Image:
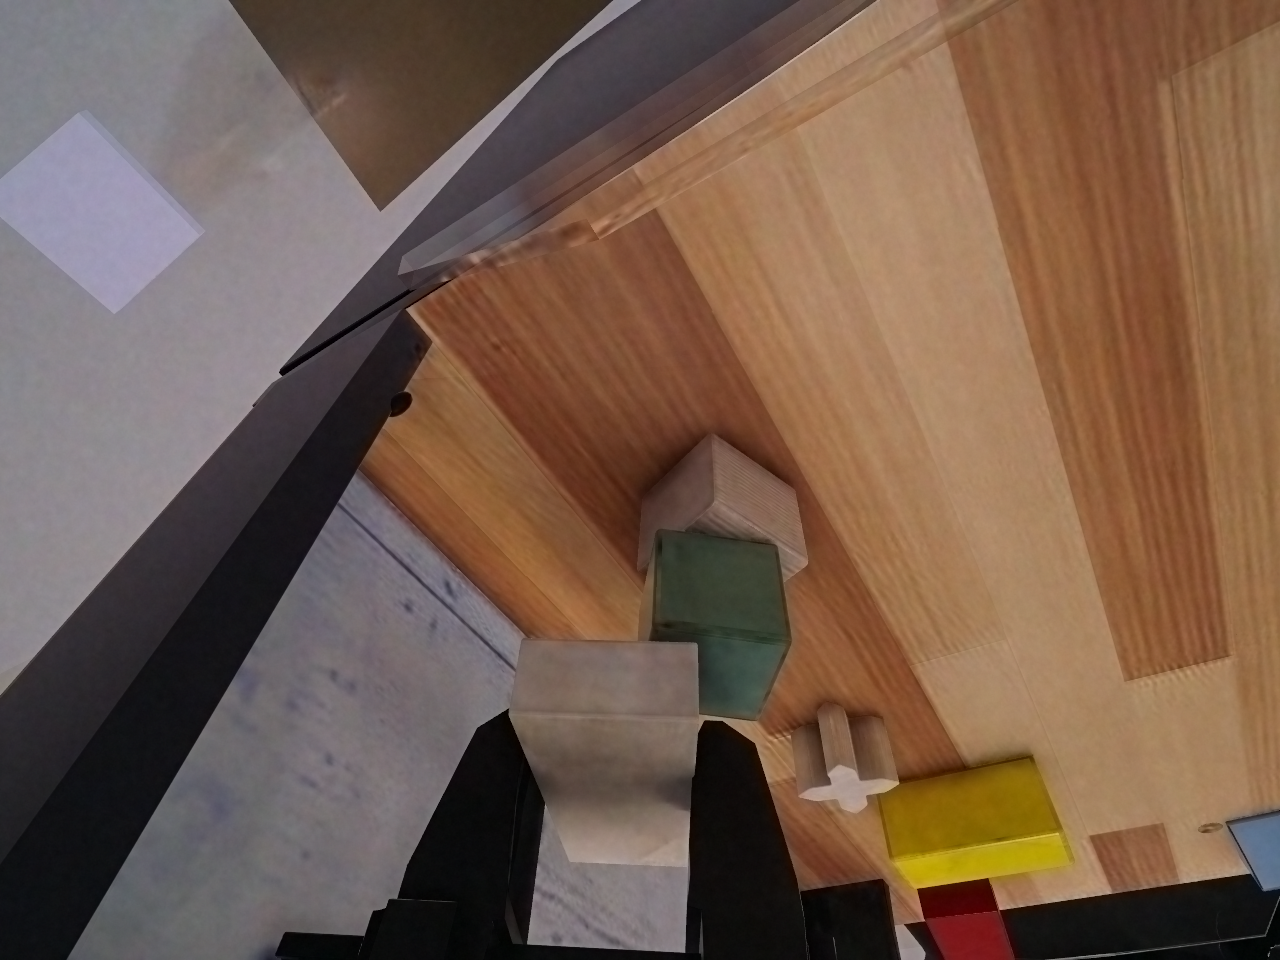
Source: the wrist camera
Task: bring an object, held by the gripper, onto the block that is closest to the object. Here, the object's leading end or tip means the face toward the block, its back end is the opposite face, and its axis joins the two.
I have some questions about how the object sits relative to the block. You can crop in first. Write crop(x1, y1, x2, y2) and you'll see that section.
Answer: crop(370, 460, 870, 960)
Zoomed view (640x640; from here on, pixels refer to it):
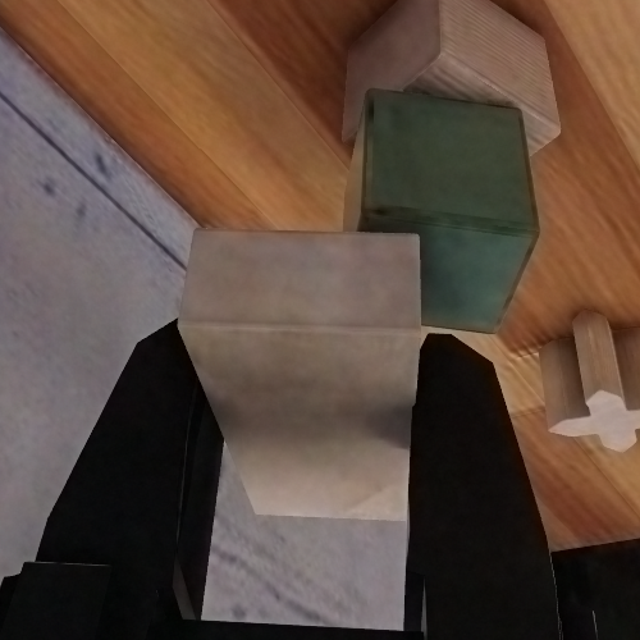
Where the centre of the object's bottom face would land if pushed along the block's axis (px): [326, 315]
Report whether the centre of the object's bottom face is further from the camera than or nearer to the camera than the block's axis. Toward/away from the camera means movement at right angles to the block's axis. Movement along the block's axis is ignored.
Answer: Further
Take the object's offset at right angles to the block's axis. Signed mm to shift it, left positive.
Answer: -18 mm
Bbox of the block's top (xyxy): [335, 208, 545, 339]
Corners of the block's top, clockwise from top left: [359, 208], [545, 232], [499, 339], [335, 319]
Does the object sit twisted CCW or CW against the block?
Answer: It sits twisted 9° CCW.
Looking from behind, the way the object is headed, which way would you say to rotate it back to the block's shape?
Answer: Clockwise.
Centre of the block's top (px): [434, 278]
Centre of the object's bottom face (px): [323, 360]
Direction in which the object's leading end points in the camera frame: [0.05, -0.75, 0.66]
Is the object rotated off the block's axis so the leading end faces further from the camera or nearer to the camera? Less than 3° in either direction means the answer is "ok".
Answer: Nearer
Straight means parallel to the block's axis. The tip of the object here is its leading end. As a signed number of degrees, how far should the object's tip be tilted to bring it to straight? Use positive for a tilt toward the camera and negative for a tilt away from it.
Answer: -10°
